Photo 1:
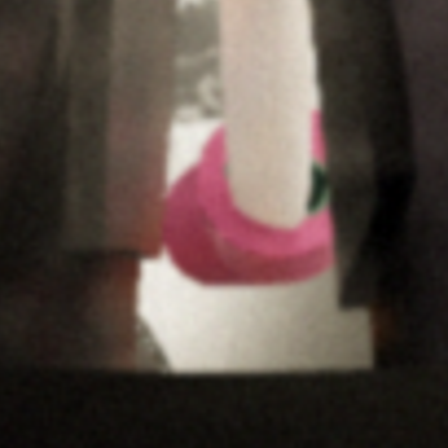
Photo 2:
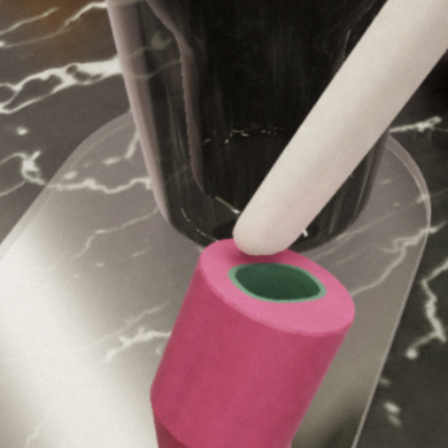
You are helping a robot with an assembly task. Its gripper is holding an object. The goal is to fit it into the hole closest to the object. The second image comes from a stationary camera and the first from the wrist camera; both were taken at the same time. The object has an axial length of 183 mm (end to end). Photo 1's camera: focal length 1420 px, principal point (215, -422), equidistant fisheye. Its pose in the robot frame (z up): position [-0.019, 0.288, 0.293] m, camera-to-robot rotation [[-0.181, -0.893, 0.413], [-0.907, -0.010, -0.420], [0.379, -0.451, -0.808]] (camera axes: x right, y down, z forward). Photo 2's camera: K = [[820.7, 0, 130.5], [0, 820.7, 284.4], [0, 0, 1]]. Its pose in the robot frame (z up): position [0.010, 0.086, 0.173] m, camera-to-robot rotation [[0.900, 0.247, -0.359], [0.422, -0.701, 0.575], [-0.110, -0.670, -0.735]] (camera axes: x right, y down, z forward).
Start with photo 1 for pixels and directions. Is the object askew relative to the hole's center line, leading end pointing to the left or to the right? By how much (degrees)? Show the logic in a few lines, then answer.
Leading end at (269, 216)
50 mm back along its center line: (267, 71)
If it were straight, that would be at (262, 144)
The difference has a component of 5.5 px to the right
At about 7.14 px/mm, that's 5.5 / 7.14 = 0.8 mm
Its tail end leans asin(0.8 / 50) = 1° that way, so its leading end points to the left
=> left, 1 degree

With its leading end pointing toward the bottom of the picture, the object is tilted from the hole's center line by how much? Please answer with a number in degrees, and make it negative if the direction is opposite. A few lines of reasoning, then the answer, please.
Leading end at (269, 216)
50 mm back along its center line: (267, 71)
If it were straight, that would be at (262, 144)
The difference has a component of 75.3 px toward the top of the picture
At about 6.7 px/mm, that's 75.3 / 6.7 = 11.2 mm
Its tail end leans asin(11.2 / 50) = 13° that way, so its leading end points toward the bottom of the picture
=> 13

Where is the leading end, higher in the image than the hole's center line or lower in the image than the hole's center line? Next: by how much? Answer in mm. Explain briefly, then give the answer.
Leading end at (269, 216), hole at (279, 177)
Gap along the axis ≈ 1.5 mm
Pushed straight in, it lands at (269, 218)
Its miss has a component of 40.2 px toward the bottom of the picture
Scale that way ≈ 5.5 px/mm
Offset = 40.2 / 5.5 = 7.3 mm
=> lower, 7.3 mm

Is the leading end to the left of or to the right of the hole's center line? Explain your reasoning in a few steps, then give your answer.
Leading end at (269, 216), hole at (279, 177)
Gap along the axis ≈ 1.5 mm
Pushed straight in, it lands at (269, 218)
Its miss has a component of 10.5 px to the left
Scale that way ≈ 5.81 px/mm
Offset = 10.5 / 5.81 = 1.8 mm
=> left

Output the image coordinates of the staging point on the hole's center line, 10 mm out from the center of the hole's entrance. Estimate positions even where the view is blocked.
(278, 164)

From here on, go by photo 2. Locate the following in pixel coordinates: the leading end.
(250, 252)

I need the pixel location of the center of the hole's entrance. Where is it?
(277, 282)

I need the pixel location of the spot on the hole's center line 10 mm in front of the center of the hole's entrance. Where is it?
(299, 233)

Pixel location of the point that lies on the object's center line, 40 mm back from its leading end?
(387, 65)

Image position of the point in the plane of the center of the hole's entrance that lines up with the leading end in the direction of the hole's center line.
(248, 258)
